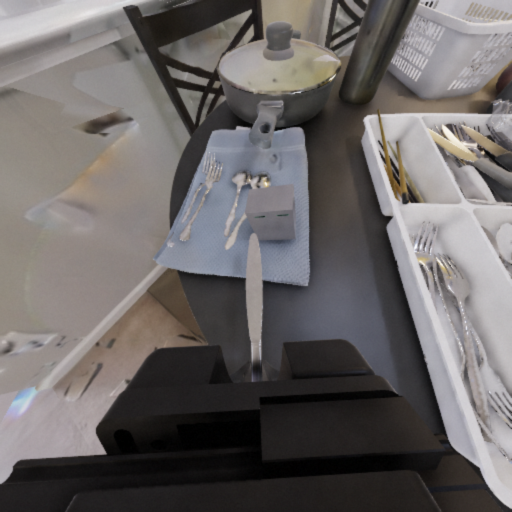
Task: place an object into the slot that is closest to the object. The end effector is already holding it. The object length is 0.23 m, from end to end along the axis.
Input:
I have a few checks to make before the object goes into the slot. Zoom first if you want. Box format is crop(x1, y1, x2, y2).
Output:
crop(200, 190, 300, 290)
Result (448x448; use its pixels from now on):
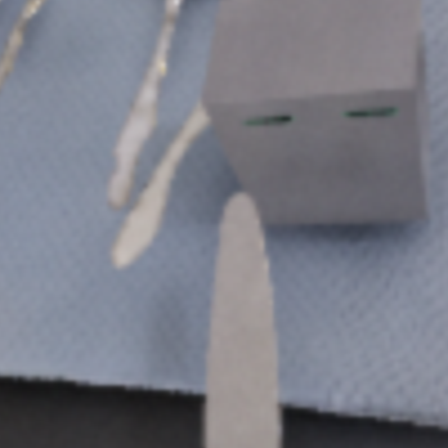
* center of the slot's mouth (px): [268, 120]
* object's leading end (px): [239, 194]
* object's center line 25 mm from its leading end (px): [241, 280]
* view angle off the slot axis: 52 degrees
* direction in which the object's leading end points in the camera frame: [-0.03, -0.92, 0.40]
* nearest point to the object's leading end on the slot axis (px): [259, 182]
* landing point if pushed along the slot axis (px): [248, 134]
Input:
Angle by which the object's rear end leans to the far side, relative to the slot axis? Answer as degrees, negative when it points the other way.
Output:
0
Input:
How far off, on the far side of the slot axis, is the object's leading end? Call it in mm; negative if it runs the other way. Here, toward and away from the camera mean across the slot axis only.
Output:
7
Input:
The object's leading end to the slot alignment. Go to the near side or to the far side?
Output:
near side
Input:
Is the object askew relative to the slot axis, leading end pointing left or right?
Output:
left
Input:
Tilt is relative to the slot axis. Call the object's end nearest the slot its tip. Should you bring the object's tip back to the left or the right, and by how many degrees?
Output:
The right, 9°
